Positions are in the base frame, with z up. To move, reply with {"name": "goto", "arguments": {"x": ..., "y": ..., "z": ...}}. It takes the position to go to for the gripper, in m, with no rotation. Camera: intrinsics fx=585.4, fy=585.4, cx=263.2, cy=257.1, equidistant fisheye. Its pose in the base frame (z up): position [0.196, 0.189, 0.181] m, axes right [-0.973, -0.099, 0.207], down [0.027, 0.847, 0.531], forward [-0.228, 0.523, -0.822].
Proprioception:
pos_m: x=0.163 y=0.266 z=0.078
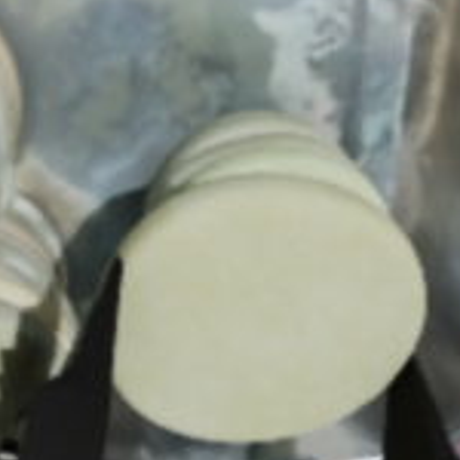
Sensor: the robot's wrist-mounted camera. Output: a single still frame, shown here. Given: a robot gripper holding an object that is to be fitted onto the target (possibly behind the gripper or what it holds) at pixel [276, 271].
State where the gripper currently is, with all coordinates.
x=0.163 y=0.266 z=0.078

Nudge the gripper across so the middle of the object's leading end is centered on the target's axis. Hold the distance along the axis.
{"name": "goto", "arguments": {"x": 0.150, "y": 0.278, "z": 0.078}}

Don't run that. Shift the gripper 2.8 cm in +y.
{"name": "goto", "arguments": {"x": 0.163, "y": 0.294, "z": 0.078}}
